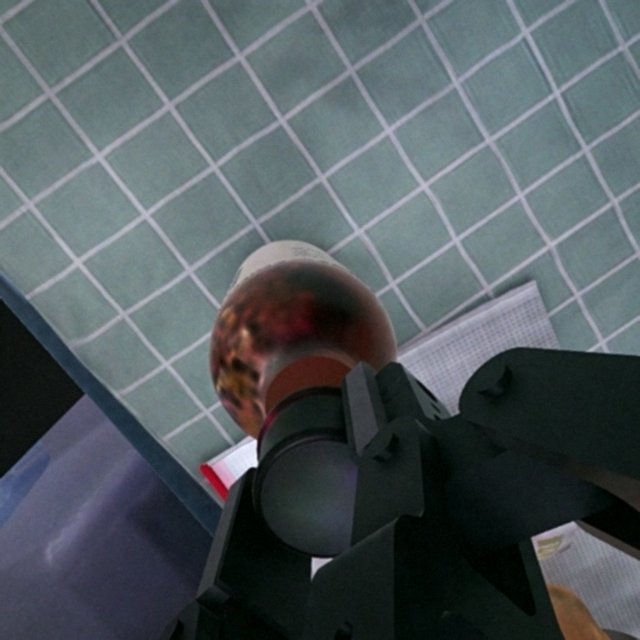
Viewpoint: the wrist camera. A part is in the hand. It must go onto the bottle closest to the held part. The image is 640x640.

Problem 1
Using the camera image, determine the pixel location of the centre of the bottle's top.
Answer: (316, 405)
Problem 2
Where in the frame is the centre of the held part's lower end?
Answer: (325, 448)
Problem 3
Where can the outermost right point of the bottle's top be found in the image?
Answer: (366, 392)
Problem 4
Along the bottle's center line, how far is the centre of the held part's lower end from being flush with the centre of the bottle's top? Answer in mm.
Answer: 7.6 mm
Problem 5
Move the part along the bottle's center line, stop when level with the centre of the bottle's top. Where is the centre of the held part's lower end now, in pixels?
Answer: (322, 434)
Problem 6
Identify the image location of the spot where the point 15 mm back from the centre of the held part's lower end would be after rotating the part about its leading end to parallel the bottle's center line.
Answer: (333, 481)
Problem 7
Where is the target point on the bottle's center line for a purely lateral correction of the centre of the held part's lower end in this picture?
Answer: (319, 417)
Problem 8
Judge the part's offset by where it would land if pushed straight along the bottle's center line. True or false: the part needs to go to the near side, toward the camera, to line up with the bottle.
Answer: True
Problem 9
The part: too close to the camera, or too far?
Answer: Too far
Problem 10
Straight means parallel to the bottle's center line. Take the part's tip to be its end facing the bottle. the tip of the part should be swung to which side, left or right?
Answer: left
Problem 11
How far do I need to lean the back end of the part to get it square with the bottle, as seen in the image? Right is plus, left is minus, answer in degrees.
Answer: 7°
